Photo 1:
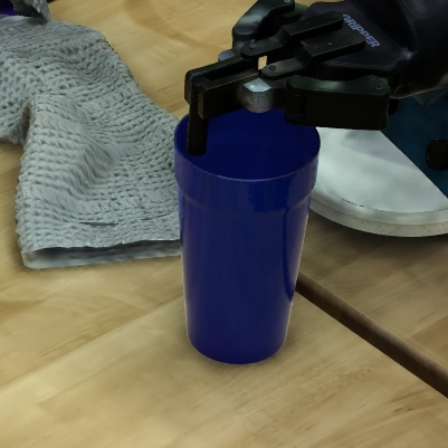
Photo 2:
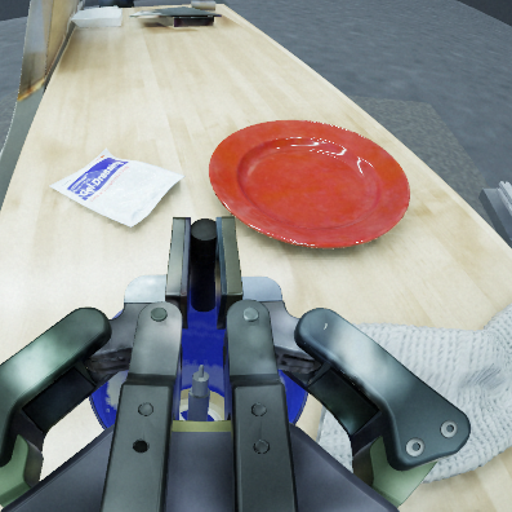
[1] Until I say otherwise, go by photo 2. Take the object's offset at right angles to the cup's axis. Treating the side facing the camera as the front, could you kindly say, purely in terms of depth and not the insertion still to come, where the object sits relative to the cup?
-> Behind it
